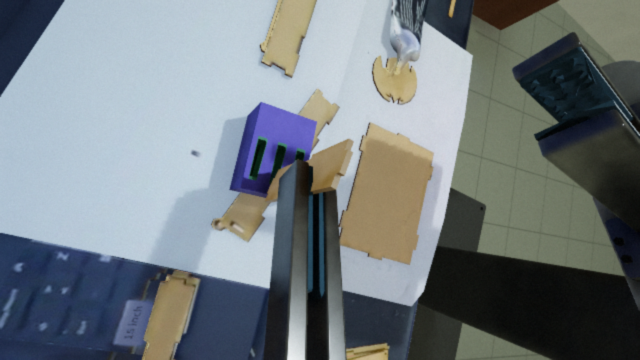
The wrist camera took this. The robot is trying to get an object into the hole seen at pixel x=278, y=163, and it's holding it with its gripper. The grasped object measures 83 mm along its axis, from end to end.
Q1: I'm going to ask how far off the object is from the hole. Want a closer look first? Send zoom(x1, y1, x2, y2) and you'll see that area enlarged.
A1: zoom(200, 110, 350, 260)
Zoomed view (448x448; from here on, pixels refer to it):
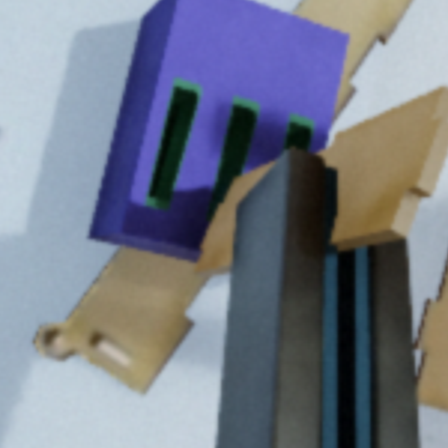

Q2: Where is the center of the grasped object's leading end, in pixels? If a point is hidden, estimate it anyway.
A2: (214, 229)

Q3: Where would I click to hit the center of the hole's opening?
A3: (234, 161)

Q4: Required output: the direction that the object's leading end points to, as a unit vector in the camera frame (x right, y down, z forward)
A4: [-0.46, 0.13, 0.88]

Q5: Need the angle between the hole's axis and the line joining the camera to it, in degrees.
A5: 19

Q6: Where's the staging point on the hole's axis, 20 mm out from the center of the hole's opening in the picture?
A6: (267, 150)

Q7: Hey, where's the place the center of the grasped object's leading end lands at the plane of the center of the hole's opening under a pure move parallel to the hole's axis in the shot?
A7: (211, 229)

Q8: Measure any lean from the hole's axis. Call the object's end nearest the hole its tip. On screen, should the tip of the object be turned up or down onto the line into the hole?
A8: up

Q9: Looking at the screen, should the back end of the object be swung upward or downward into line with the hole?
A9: downward

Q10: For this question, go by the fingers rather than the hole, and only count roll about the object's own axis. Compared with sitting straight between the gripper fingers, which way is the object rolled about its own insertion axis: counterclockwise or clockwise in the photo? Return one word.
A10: clockwise

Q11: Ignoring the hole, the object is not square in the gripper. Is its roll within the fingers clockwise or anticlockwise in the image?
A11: Clockwise

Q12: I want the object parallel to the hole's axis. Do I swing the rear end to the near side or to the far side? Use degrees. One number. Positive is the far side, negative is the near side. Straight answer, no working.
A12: -3

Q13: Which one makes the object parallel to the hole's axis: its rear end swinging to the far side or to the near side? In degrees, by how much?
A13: 3 degrees to the near side

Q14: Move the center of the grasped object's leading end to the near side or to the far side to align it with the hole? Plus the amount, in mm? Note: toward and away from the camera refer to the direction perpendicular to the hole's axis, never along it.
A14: 8.2 mm to the far side

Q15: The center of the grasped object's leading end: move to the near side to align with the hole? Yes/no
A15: No

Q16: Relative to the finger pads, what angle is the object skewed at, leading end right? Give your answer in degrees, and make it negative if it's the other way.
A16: 0
